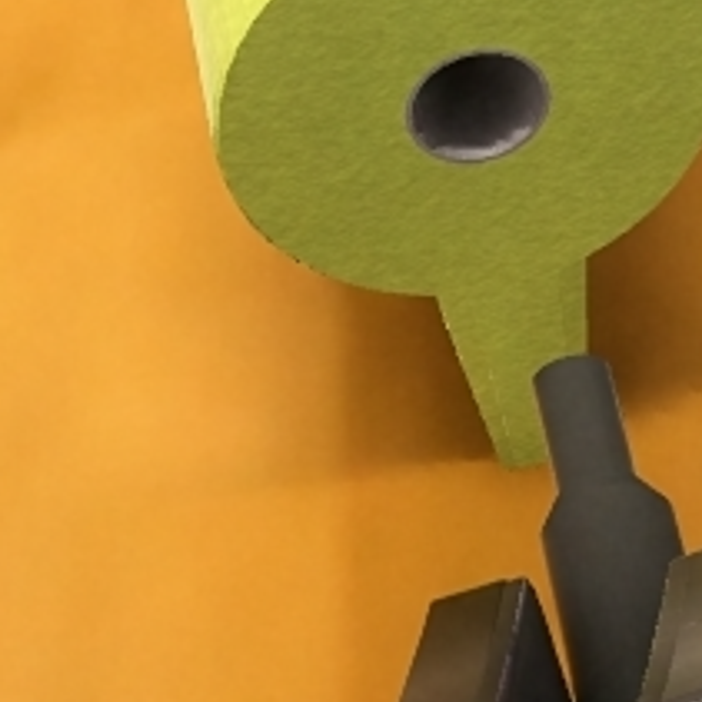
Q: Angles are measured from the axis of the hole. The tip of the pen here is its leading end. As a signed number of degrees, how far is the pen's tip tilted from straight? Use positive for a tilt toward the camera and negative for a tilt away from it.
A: +12°
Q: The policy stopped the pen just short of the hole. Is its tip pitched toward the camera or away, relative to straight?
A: Its tip is pitched toward the camera.
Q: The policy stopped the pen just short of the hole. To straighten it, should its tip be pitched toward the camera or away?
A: Its tip should be pitched away from the camera.
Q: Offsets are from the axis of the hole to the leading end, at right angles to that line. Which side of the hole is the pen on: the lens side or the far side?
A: the far side
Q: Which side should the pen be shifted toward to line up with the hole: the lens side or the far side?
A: the lens side
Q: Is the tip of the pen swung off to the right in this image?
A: Yes.
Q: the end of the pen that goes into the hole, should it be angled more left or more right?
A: left
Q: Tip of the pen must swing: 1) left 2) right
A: 1
